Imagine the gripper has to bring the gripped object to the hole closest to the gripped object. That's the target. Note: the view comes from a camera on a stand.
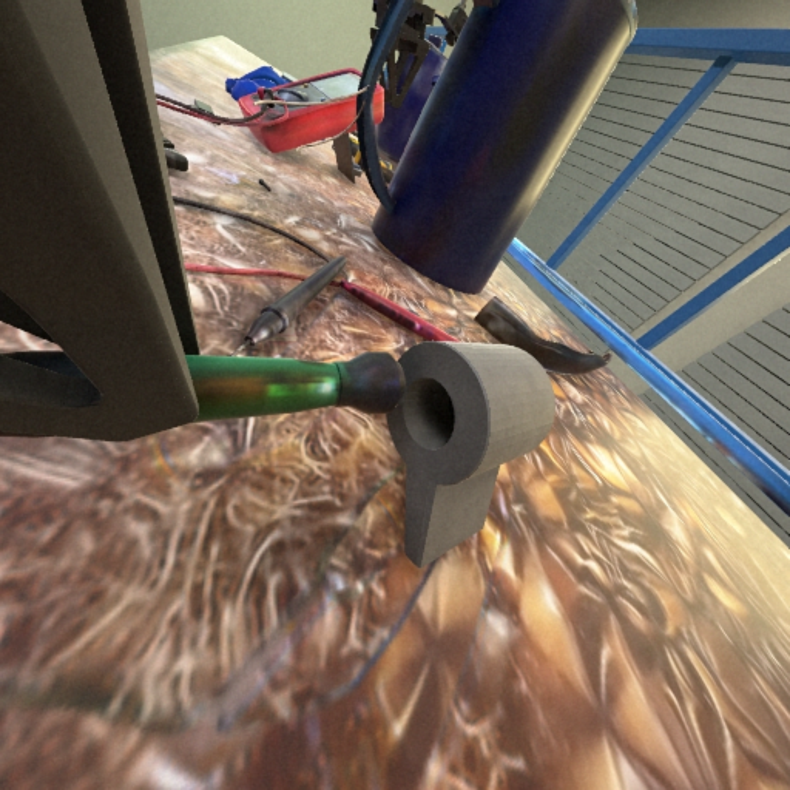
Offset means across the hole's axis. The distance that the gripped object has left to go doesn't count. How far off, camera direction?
8 mm too far from the camera.
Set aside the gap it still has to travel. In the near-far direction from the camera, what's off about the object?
It's too far from the camera.
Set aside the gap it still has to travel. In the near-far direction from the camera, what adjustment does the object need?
Move it nearer the camera.
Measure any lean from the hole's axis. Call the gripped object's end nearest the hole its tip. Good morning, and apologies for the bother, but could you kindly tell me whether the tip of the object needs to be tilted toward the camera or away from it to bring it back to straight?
Away
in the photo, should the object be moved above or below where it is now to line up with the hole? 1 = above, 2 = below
2
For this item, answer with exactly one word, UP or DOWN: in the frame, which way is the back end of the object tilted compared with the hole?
UP
